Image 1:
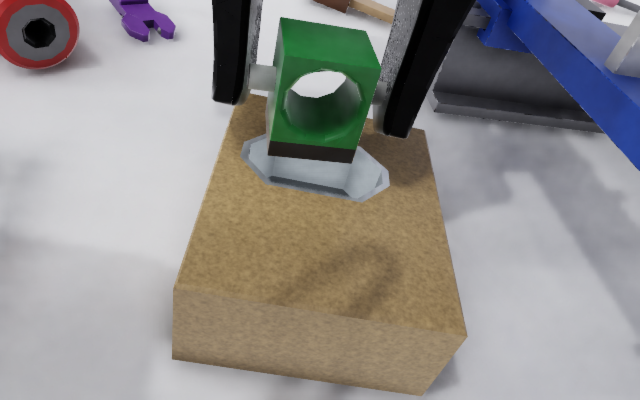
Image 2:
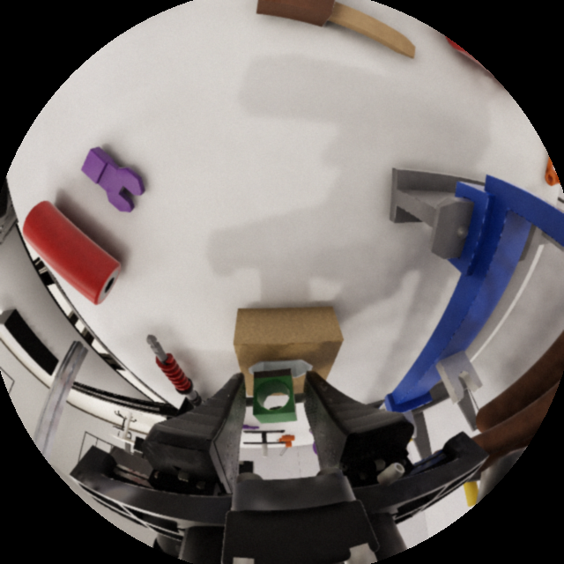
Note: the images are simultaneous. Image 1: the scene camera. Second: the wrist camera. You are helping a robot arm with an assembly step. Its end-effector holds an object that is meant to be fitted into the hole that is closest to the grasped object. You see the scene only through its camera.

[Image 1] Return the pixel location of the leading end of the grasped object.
(306, 137)
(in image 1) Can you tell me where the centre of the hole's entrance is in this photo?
(316, 163)
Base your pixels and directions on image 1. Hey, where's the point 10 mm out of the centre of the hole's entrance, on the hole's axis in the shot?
(324, 134)
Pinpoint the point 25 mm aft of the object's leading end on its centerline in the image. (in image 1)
(326, 51)
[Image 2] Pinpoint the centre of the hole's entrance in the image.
(280, 370)
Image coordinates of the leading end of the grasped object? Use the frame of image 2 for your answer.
(274, 377)
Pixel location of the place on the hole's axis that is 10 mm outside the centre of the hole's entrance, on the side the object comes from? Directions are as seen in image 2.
(281, 383)
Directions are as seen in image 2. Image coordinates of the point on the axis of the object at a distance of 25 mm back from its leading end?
(276, 414)
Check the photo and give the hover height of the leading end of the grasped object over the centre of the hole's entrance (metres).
0.006 m
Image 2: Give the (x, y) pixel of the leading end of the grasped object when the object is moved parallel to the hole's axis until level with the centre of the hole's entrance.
(274, 368)
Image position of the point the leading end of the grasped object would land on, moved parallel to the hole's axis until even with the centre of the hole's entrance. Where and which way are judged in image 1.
(302, 155)
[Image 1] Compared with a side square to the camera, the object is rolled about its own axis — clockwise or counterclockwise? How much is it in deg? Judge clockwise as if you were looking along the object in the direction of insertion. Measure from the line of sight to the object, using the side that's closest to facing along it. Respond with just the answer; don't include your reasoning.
Counterclockwise, 12.6 deg
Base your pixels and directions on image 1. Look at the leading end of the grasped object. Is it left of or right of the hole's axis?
Left
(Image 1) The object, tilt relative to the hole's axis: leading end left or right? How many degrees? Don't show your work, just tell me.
Right, 0.4 deg
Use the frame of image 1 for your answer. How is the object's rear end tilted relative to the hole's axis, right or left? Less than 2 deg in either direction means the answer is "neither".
neither
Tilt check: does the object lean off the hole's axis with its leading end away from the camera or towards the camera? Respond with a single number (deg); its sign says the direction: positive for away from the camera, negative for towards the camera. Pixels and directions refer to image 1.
-0.5
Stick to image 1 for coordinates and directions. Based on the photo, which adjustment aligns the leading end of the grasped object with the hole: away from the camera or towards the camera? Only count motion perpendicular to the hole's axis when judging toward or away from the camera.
Towards
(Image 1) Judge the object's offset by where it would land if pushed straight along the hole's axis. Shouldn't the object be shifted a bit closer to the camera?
Yes
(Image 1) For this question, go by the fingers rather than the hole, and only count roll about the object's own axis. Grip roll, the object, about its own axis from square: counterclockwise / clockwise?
Counterclockwise
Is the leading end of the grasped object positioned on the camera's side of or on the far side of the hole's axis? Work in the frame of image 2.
Camera's side
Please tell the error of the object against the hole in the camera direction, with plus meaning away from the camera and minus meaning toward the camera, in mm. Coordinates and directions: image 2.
-2 mm
